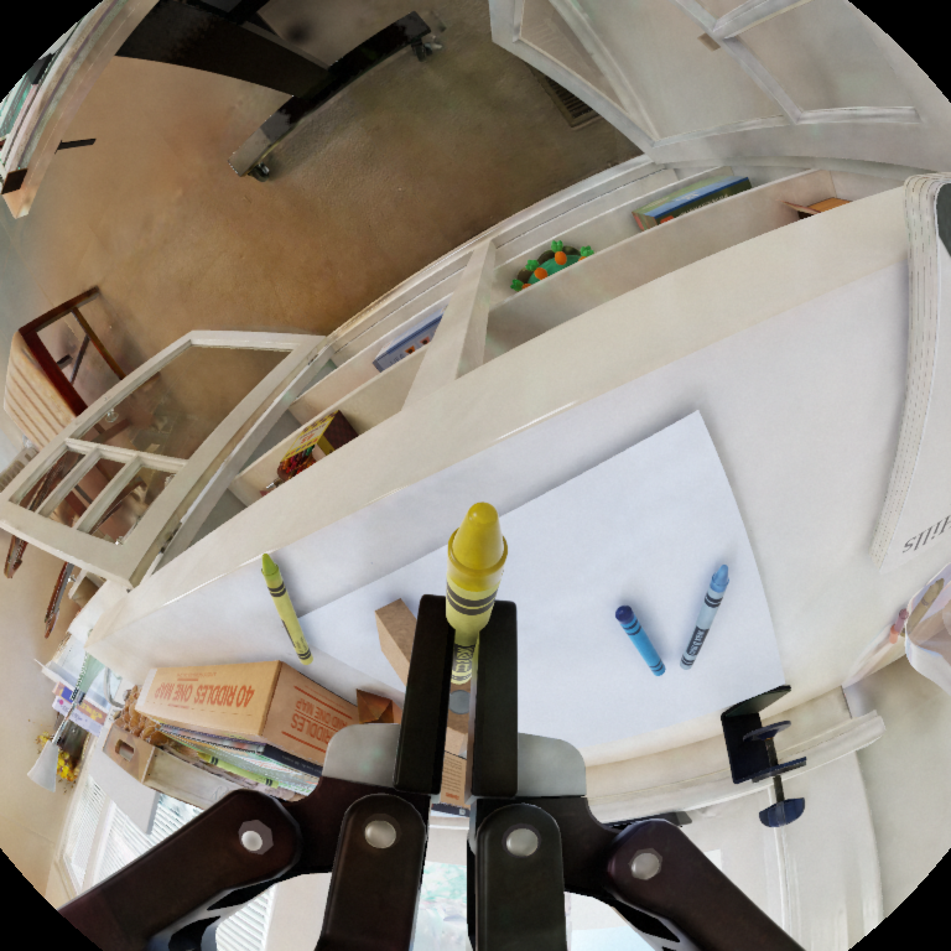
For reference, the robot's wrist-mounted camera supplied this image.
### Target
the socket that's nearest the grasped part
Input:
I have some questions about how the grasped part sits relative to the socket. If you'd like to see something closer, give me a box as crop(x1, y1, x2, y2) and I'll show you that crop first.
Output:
crop(370, 600, 520, 750)
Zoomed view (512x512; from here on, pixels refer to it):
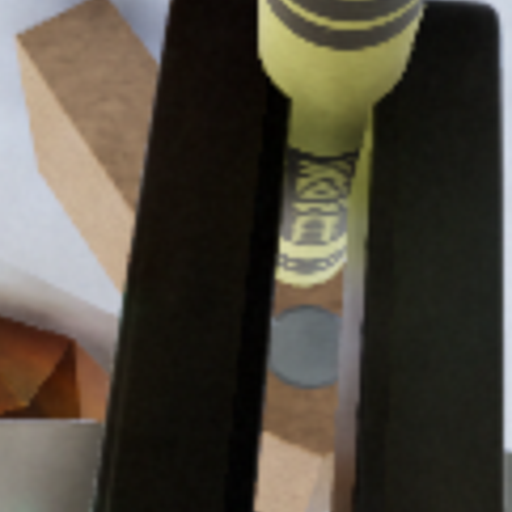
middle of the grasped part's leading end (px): (302, 244)
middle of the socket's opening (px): (308, 346)
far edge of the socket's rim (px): (315, 310)
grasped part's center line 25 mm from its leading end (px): (312, 180)
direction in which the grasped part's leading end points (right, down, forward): [-0.07, 0.62, 0.78]
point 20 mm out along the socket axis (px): (322, 278)
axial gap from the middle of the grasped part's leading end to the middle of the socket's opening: 27.7 mm
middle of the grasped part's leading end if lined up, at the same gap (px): (329, 246)
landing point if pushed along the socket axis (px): (285, 344)

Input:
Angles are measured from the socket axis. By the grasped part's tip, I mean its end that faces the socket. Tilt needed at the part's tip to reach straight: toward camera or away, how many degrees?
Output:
Toward, 13°
